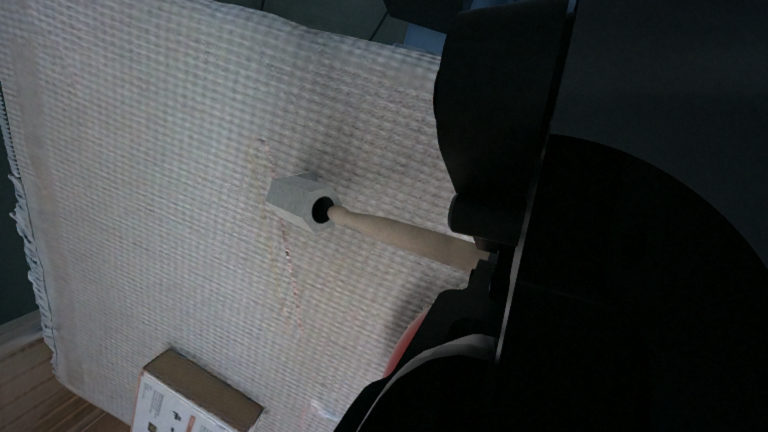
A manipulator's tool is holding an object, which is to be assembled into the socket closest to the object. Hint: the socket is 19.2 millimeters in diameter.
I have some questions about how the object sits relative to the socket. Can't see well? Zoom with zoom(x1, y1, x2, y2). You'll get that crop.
zoom(290, 160, 390, 260)
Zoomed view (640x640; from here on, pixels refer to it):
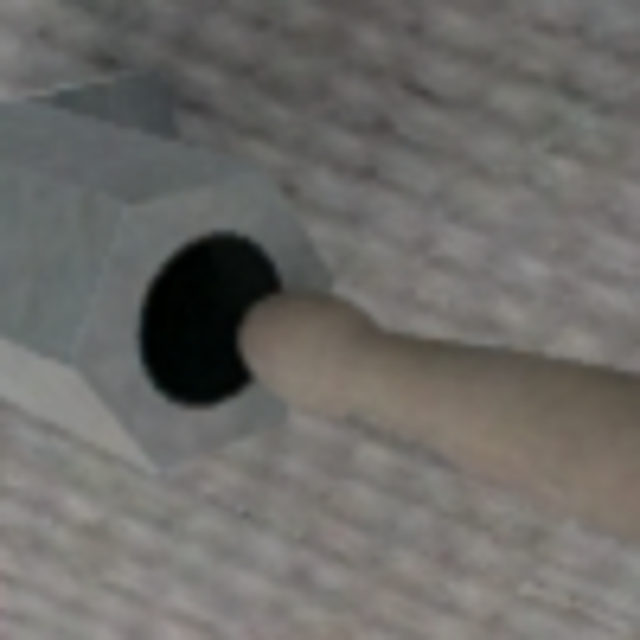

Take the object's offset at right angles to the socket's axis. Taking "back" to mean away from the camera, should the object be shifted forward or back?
forward

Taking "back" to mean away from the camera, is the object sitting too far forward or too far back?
too far back

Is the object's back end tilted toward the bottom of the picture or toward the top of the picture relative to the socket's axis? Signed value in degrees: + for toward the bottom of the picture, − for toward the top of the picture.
-2

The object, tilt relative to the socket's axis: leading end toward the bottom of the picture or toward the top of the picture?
down

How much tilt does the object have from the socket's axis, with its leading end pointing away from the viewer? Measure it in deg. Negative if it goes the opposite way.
-1
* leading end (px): x=254, y=329
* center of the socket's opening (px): x=213, y=321
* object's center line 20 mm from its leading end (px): x=374, y=369
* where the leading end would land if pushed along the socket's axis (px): x=250, y=327
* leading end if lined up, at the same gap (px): x=217, y=322
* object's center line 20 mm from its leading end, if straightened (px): x=370, y=373
